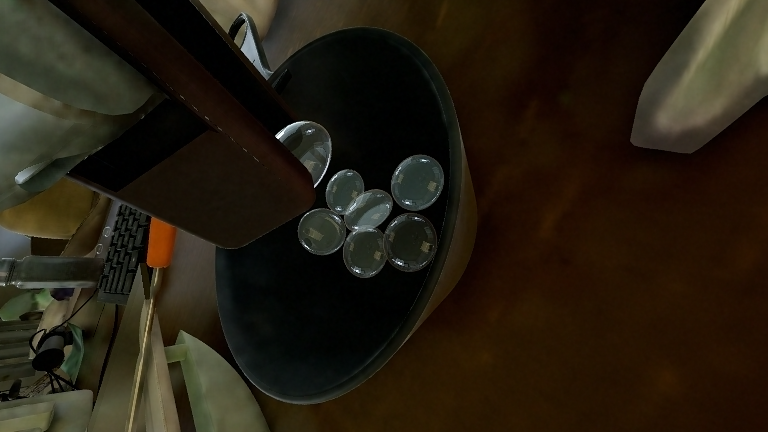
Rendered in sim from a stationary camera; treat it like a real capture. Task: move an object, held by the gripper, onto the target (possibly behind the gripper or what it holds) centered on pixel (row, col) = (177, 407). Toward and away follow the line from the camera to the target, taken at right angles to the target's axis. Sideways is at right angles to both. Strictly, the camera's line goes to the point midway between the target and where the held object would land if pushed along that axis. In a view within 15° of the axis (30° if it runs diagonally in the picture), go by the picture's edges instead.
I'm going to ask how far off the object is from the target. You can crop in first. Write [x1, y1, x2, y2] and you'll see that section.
[230, 60, 480, 310]
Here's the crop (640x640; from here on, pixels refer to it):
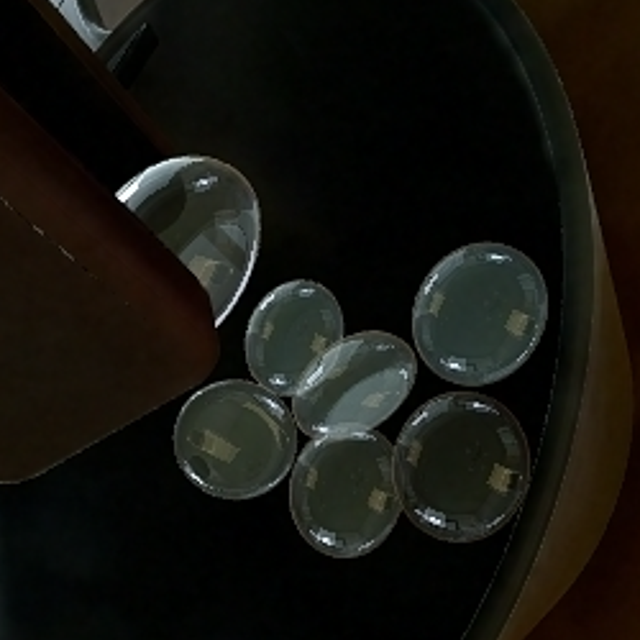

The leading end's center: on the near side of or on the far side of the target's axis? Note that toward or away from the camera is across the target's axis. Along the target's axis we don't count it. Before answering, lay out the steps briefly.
Leading end at [200, 280], target at [454, 300]
Gap along the axis ≈ 32.8 mm
Pushed straight on, it lands at [411, 365]
Its miss has a component of 10.2 px to the far side
Scale that way ≈ 6.26 px/mm
Offset = 10.2 / 6.26 = 1.6 mm
Answer: far side

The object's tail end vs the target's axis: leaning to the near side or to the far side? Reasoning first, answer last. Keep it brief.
If it were straight, the object would be seen about 57° from end-on
It's seen about 62° from end-on
Its tail end leans 62 - 57 = 5° to the far side, so its leading end points to the near side
Answer: far side

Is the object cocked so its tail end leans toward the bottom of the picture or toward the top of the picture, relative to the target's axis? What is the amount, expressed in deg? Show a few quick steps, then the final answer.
Leading end at [200, 280]
10 mm back along its center line: [99, 216]
If it were straight, that would be at [93, 237]
The difference has a component of 21.4 px toward the top of the picture
At about 12.83 px/mm, that's 21.4 / 12.83 = 1.7 mm
Its tail end leans asin(1.7 / 10) = 10° that way, so its leading end points toward the bottom of the picture
Answer: up, 10°

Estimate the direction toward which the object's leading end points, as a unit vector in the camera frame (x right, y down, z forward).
[0.57, 0.37, 0.73]

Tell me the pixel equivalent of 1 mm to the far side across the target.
6.4

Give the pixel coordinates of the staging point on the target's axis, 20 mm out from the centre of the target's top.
[350, 239]

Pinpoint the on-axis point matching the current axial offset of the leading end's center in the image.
[254, 183]
